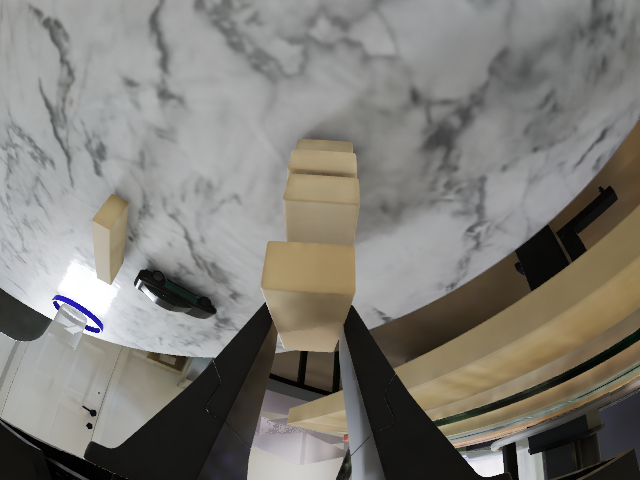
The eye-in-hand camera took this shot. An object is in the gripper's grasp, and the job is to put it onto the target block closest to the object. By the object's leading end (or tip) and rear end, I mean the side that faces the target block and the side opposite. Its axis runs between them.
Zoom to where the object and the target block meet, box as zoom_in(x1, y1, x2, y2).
zoom_in(150, 90, 450, 390)
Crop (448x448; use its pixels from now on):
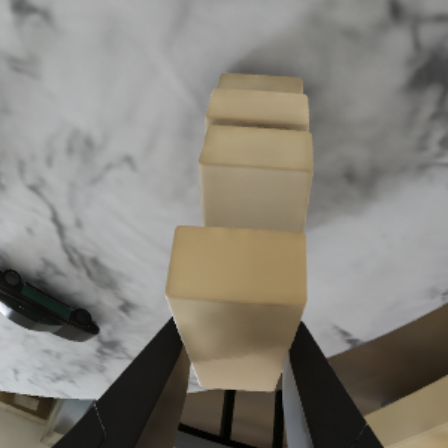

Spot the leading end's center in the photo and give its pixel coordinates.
(239, 305)

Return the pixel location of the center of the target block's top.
(250, 272)

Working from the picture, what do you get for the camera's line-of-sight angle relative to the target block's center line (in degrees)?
53 deg

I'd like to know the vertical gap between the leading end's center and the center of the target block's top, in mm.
12.9 mm

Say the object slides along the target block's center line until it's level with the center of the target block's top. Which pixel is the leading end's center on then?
(244, 264)

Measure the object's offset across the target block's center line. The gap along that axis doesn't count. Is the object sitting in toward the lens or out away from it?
in

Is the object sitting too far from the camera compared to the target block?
No

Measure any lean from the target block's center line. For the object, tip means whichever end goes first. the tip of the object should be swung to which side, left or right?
right

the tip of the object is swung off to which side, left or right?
left

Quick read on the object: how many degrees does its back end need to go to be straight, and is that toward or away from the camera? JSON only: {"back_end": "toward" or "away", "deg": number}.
{"back_end": "toward", "deg": 11}

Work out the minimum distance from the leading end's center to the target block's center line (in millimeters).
3.4 mm
